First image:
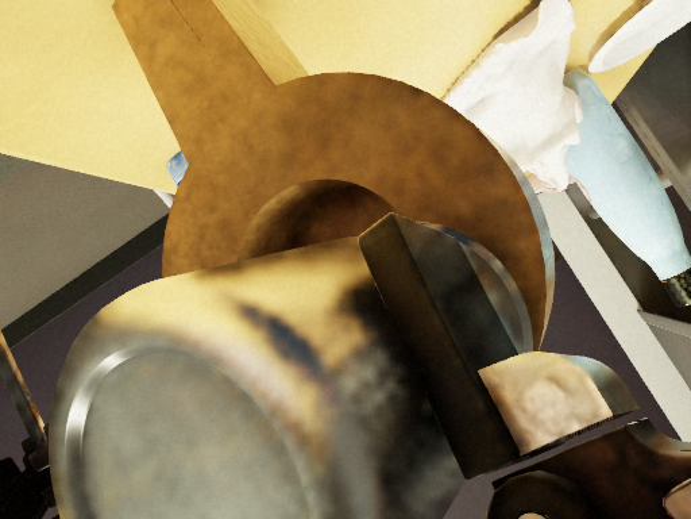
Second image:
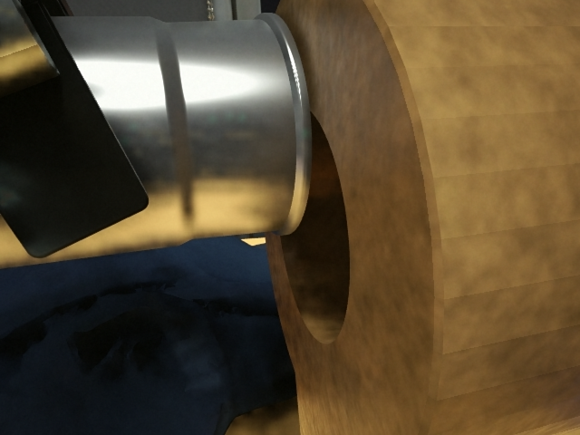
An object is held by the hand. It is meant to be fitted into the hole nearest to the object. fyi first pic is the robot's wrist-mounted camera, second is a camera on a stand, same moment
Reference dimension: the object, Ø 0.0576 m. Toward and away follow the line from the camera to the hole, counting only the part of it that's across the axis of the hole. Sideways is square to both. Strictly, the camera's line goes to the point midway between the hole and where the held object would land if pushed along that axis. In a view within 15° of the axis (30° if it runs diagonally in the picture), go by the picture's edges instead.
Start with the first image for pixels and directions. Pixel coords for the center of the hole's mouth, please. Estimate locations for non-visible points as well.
(324, 286)
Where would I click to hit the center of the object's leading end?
(413, 335)
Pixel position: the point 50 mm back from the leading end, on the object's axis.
(313, 404)
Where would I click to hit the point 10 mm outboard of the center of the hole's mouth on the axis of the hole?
(308, 291)
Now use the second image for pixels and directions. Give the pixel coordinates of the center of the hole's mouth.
(303, 225)
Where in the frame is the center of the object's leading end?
(271, 130)
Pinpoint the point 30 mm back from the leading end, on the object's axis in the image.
(157, 138)
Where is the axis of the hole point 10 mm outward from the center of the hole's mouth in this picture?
(265, 229)
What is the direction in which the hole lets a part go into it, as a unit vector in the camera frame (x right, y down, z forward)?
[0.96, -0.11, 0.24]
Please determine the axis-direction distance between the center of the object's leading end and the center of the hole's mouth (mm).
3 mm
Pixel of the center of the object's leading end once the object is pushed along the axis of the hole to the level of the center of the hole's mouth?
(283, 129)
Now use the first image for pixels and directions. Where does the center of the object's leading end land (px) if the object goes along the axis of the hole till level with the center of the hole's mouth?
(417, 333)
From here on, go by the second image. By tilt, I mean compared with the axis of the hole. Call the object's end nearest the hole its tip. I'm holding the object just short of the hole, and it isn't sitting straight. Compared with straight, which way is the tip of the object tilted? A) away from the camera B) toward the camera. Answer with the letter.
A
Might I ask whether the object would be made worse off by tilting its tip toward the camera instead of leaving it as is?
No
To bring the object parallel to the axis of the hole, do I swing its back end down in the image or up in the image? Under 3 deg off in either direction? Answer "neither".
neither
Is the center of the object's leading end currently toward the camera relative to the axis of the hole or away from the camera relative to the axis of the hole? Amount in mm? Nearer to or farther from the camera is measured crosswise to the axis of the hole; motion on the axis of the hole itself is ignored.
Away, 12 mm
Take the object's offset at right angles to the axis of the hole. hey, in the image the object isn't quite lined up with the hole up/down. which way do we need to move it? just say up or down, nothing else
down
